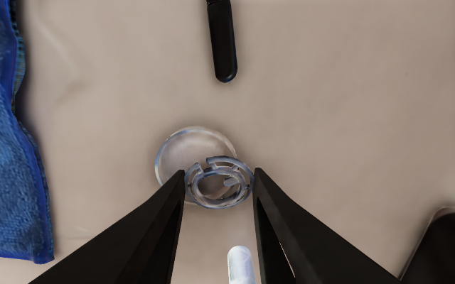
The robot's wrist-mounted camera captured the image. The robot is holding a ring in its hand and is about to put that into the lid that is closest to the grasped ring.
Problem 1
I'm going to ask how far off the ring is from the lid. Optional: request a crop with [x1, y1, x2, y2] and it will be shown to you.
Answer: [100, 70, 310, 280]
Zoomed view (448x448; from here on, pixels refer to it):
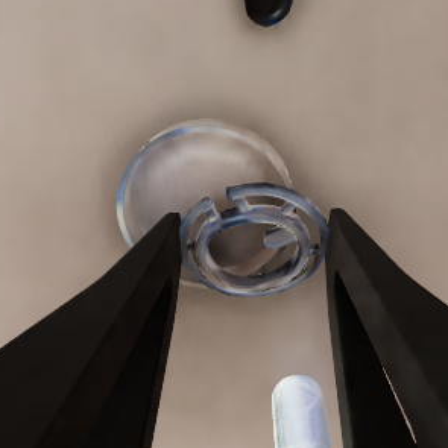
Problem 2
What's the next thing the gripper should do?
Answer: Tilt the ring's back end 16.1 degrees to the near side, pivoting on its leading end. Move the ring 12.4 mm left and 2.8 mm to the near side. Then slide it straight in.
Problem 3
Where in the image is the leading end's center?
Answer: (251, 241)
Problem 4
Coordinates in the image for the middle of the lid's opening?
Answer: (206, 212)
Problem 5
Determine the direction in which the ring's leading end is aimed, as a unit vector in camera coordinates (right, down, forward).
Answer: [-0.01, -0.58, 0.82]
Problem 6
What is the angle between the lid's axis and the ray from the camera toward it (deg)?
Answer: 27.1 degrees
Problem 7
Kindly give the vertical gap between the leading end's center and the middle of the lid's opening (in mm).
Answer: 7.2 mm
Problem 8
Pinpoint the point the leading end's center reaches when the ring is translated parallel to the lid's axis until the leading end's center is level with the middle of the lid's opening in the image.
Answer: (251, 227)
